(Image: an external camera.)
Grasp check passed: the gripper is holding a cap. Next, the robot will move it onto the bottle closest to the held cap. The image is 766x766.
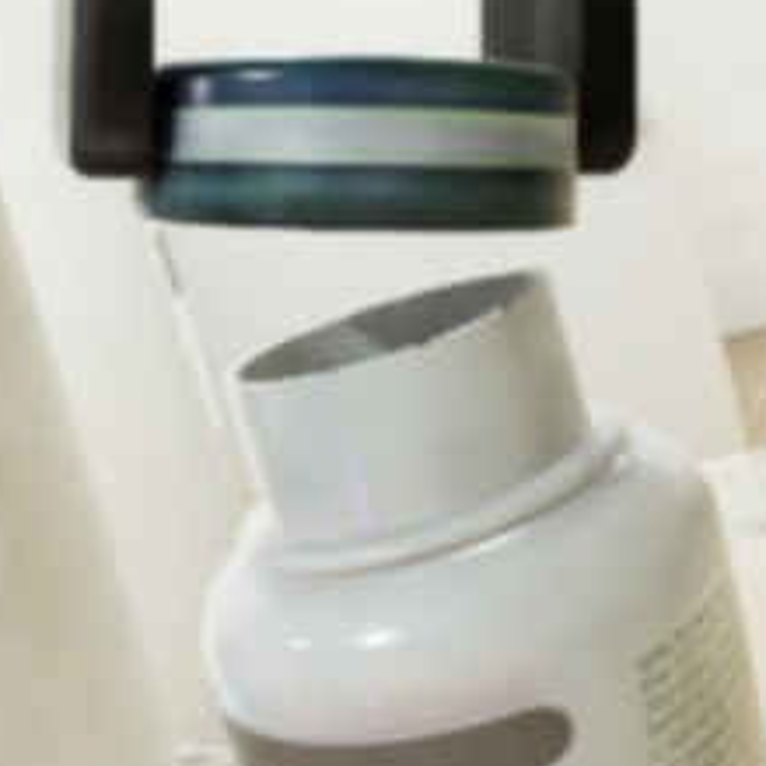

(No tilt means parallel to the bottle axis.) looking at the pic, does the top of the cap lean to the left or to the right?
right
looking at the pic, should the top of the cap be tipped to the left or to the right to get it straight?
left
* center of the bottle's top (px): (385, 326)
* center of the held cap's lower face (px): (353, 223)
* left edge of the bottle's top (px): (221, 378)
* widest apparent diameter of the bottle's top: 344 px
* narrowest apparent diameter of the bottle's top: 55 px
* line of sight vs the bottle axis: 81°
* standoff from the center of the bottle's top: 10 mm
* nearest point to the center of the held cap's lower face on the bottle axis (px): (352, 221)
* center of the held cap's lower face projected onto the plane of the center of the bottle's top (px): (386, 328)
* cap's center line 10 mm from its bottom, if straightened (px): (318, 117)
